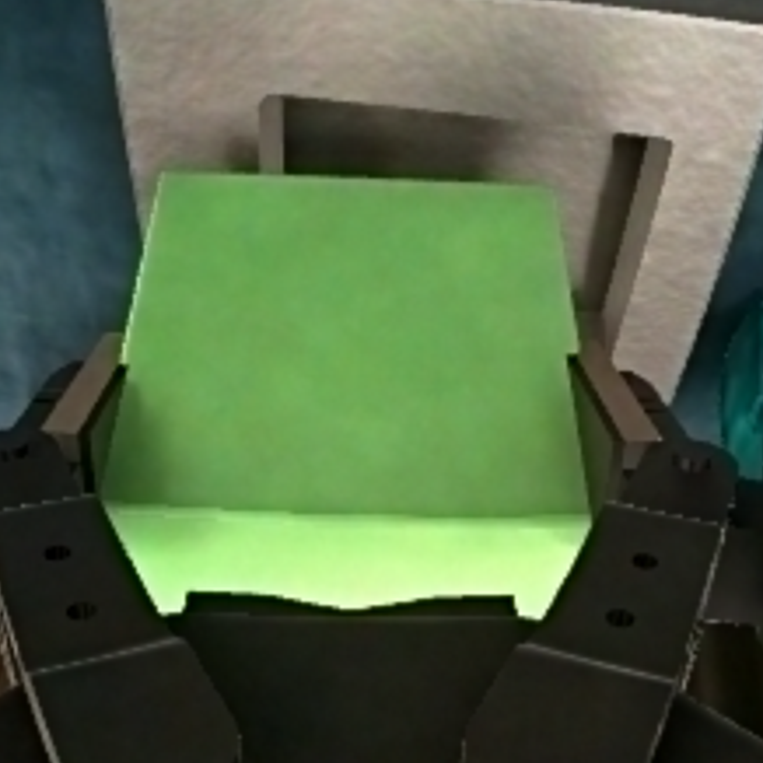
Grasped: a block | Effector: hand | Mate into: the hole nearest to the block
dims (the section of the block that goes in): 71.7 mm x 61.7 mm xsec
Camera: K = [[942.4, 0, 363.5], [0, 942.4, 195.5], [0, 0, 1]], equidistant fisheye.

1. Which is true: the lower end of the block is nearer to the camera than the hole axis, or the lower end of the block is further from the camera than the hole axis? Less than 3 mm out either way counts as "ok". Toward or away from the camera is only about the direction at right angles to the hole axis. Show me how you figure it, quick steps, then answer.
Leading end at (352, 283), hole at (450, 252)
Gap along the axis ≈ 6.4 mm
Pushed straight in, it lands at (357, 262)
Its miss has a component of 24.1 px further from the camera
Scale that way ≈ 3.64 px/mm
Offset = 24.1 / 3.64 = 6.6 mm
So: further
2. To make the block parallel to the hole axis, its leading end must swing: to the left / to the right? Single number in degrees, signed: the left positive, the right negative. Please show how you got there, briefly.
Leading end at (352, 283)
50 mm back along its center line: (336, 509)
If it were straight, that would be at (307, 492)
The difference has a component of 31.3 px to the right
At about 6.04 px/mm, that's 31.3 / 6.04 = 5.2 mm
Its rear end leans asin(5.2 / 50) = 6° that way, so its leading end points to the left
So: -6
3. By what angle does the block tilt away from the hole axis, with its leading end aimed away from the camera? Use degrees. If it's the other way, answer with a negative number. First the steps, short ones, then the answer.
Leading end at (352, 283)
50 mm back along its center line: (336, 509)
If it were straight, that would be at (307, 492)
The difference has a component of 14.4 px further from the camera
At about 3.13 px/mm, that's 14.4 / 3.13 = 4.6 mm
Its rear end leans asin(4.6 / 50) = 5° that way, so its leading end points nearer to the camera
So: -5
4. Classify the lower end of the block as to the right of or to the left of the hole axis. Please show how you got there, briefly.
Leading end at (352, 283), hole at (450, 252)
Gap along the axis ≈ 6.4 mm
Pushed straight in, it lands at (357, 262)
Its miss has a component of 91.2 px to the left
Scale that way ≈ 4.95 px/mm
Offset = 91.2 / 4.95 = 18.4 mm
So: left
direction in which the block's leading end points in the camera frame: [0.04, -0.70, 0.71]
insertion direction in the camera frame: [0.14, -0.62, 0.77]
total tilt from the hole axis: 8°
